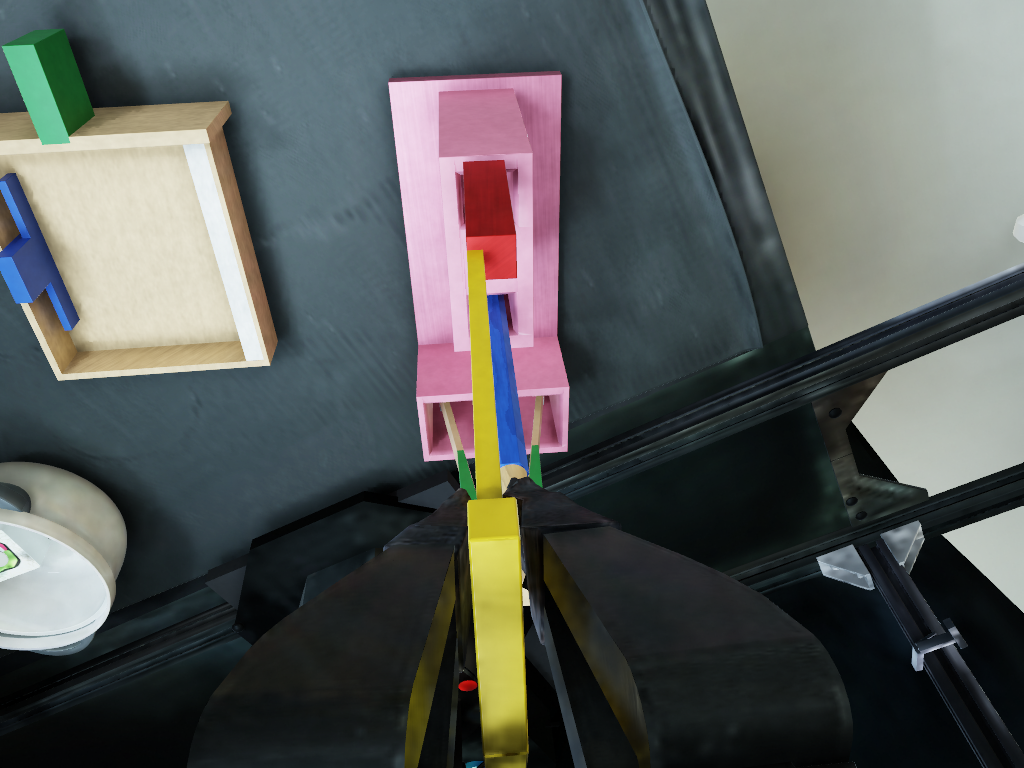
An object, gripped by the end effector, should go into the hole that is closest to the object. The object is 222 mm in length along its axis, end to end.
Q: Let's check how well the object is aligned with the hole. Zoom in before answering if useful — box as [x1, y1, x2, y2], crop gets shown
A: [400, 90, 590, 280]
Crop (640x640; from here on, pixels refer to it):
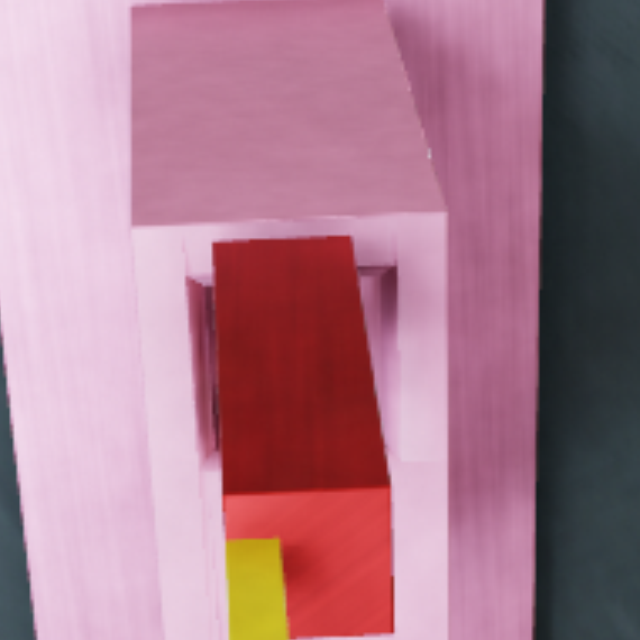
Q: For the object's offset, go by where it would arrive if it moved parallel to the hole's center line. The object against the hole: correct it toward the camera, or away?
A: away
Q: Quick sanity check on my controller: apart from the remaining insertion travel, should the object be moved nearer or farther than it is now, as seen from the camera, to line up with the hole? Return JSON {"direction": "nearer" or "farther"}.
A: {"direction": "farther"}
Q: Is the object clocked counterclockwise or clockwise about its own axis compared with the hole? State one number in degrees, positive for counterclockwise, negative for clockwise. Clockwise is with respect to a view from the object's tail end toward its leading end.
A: 0
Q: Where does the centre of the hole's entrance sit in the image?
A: [295, 370]
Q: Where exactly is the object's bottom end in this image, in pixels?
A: [284, 304]
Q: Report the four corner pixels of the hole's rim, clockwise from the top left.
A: [190, 279], [392, 269], [396, 457], [203, 468]
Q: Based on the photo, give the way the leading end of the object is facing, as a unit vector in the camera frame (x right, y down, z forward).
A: [-0.07, -0.61, 0.79]
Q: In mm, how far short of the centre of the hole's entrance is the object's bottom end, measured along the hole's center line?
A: 1.0 mm
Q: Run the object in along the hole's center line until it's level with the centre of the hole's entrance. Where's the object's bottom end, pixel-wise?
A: [284, 300]
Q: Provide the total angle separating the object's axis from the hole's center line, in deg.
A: 1 deg
